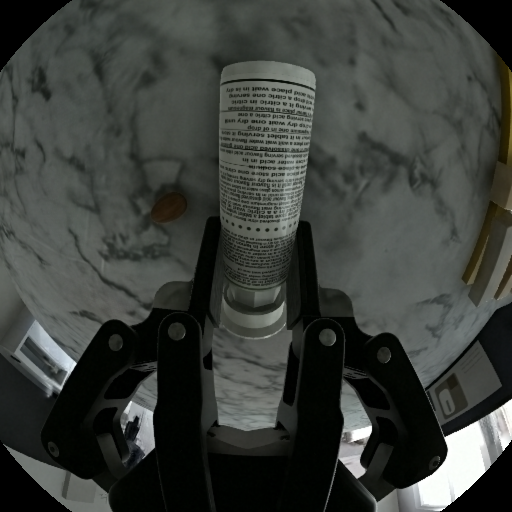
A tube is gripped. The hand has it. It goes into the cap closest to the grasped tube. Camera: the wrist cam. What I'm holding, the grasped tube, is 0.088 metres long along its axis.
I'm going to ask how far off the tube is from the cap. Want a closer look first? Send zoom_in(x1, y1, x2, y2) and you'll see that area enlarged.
zoom_in(150, 100, 430, 380)
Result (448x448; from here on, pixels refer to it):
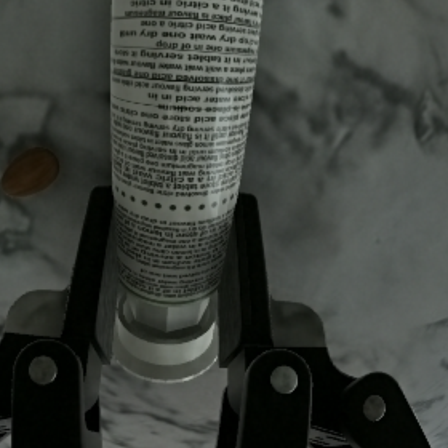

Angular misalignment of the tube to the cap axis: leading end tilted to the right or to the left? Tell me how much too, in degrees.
0°

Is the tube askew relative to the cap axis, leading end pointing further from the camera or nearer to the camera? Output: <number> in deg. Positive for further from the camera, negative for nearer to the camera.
4

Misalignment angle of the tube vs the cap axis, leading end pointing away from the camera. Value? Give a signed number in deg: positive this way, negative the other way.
4

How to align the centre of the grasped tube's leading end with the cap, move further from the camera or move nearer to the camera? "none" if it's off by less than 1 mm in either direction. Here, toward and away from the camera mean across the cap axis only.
Nearer

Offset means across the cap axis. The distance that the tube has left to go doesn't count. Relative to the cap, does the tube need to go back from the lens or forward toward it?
Forward toward the lens, 1.6 mm.
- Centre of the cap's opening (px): x=166, y=308
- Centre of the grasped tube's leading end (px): x=167, y=301
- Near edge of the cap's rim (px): x=164, y=340
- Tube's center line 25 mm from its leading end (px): x=172, y=229
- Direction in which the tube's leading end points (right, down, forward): [-0.05, 0.81, 0.59]
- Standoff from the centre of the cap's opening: 1.3 mm
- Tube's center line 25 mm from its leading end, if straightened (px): x=172, y=225
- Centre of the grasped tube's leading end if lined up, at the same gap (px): x=166, y=304
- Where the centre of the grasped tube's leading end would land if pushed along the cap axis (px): x=167, y=304
